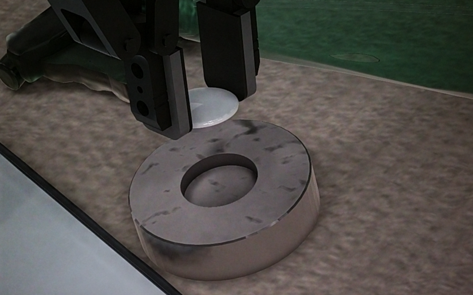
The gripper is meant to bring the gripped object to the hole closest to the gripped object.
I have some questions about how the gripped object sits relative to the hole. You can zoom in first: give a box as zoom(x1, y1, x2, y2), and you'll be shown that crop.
zoom(140, 60, 350, 270)
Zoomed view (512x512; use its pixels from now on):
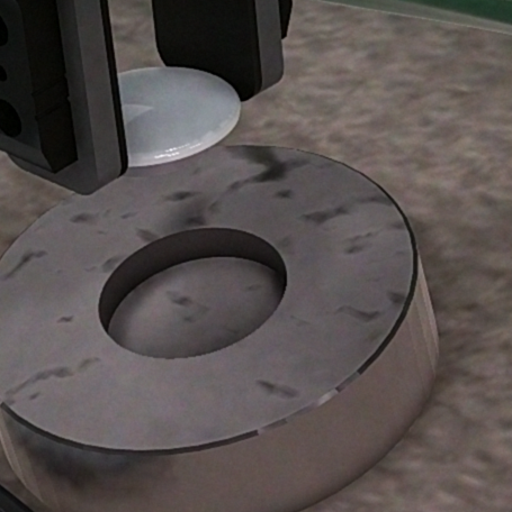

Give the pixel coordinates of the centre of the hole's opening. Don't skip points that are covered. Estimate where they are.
(192, 292)

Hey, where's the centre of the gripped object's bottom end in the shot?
(151, 146)

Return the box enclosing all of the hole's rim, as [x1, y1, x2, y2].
[98, 227, 286, 358]

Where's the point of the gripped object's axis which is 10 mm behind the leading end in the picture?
(142, 91)

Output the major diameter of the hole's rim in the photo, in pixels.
193

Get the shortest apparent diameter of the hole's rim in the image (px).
124

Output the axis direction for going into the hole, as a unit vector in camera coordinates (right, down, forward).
[0.21, 0.74, 0.63]

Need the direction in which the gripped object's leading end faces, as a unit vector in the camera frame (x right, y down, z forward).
[0.12, 0.86, 0.49]

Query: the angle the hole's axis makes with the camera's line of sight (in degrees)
50

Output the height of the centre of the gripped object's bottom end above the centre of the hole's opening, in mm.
18.0

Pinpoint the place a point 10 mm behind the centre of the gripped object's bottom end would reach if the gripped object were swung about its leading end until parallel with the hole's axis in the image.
(137, 98)

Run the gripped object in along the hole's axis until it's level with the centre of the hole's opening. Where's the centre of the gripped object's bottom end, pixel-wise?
(176, 231)

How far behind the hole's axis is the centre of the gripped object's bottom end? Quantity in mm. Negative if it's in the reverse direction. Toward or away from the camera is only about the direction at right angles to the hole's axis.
15.5

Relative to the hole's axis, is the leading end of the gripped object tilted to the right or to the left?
Left

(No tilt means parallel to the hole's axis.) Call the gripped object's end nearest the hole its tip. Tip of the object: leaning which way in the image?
Left

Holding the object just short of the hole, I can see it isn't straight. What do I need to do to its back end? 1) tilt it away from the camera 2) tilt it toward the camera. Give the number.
2

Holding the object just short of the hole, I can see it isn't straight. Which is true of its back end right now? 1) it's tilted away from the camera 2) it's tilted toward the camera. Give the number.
1

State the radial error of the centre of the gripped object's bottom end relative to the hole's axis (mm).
15.5
